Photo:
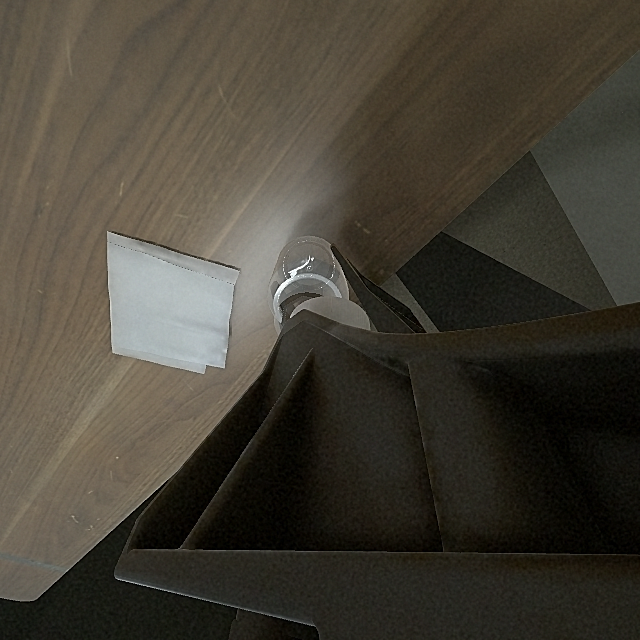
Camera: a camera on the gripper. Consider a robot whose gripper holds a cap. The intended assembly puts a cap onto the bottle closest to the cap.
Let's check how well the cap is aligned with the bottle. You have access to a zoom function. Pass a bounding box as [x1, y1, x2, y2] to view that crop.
[250, 230, 430, 410]
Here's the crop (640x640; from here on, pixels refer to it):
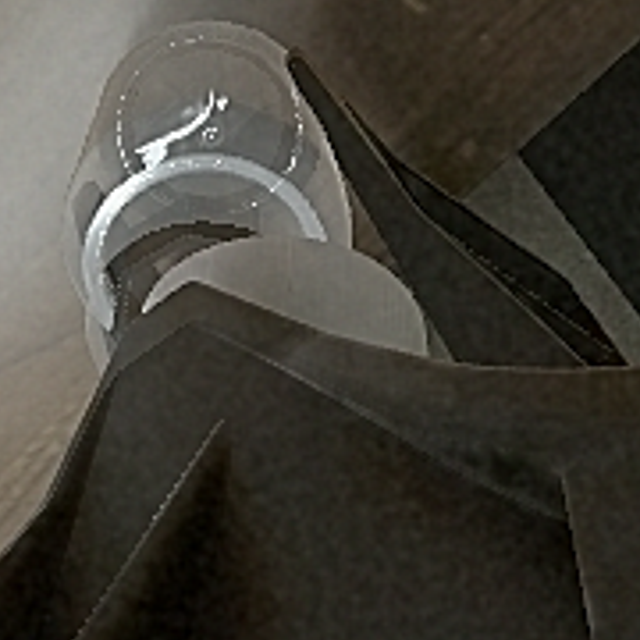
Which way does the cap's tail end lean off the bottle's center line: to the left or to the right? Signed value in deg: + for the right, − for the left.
-5.2
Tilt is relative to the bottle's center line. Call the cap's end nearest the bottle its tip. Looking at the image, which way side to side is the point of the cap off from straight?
Right
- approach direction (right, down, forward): [-0.03, -0.51, 0.86]
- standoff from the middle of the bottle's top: 7 mm
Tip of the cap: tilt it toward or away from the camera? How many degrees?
Away, 14.3°
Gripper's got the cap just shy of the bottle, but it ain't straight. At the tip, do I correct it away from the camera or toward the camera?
Away
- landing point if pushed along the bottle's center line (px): [278, 316]
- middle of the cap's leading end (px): [281, 344]
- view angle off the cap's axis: 46.3°
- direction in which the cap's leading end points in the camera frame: [0.06, -0.70, 0.71]
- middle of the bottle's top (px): [204, 319]
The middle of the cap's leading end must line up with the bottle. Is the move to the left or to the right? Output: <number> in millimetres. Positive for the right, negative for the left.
-10
